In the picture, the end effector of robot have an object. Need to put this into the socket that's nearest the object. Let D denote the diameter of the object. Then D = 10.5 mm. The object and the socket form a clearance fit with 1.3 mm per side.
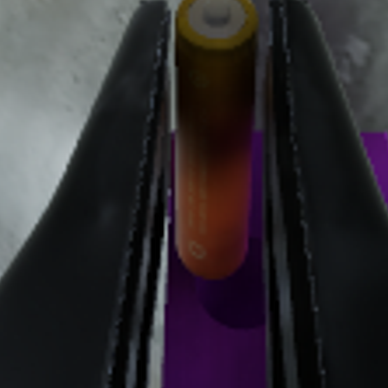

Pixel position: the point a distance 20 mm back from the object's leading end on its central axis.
(214, 145)
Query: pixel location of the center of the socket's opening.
(240, 278)
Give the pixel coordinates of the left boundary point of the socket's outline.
(194, 274)
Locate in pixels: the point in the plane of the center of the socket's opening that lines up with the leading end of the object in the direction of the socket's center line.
(211, 255)
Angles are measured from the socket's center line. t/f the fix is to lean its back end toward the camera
false
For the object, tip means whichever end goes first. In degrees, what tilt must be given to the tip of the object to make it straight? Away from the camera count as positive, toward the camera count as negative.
-7°
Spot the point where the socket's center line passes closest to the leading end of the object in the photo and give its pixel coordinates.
(240, 266)
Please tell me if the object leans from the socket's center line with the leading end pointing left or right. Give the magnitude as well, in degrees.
0°
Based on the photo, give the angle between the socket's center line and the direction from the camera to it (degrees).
36°
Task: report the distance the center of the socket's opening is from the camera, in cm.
13.4 cm
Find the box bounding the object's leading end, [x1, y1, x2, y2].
[176, 205, 248, 283]
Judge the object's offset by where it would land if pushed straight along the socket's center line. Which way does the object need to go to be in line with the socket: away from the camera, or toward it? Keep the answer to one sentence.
It needs to go toward the camera.
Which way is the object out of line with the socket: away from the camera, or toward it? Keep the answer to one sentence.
It is out of line away from the camera.
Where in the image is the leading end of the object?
(212, 242)
